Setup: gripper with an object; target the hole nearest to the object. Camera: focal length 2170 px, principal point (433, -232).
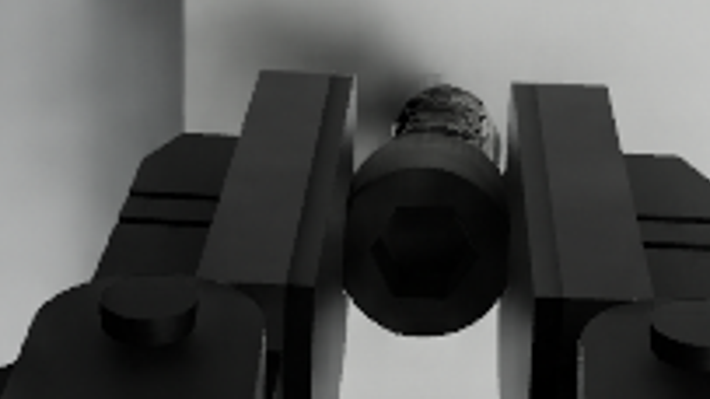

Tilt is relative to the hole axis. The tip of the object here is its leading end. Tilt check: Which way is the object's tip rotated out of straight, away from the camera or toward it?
The tip is rotated 12.0° away from the camera.

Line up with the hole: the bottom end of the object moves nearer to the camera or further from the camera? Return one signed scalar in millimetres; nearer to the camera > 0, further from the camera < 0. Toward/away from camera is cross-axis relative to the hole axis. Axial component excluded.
-2.0
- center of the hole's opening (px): (444, 147)
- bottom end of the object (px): (445, 132)
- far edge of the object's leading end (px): (437, 179)
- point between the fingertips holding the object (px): (425, 247)
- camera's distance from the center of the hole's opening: 18.0 cm
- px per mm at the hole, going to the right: 12.3
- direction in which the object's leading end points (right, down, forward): [0.06, -0.13, 0.99]
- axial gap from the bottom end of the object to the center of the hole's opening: 1.1 mm
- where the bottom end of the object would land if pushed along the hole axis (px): (446, 125)
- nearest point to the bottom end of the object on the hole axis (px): (443, 154)
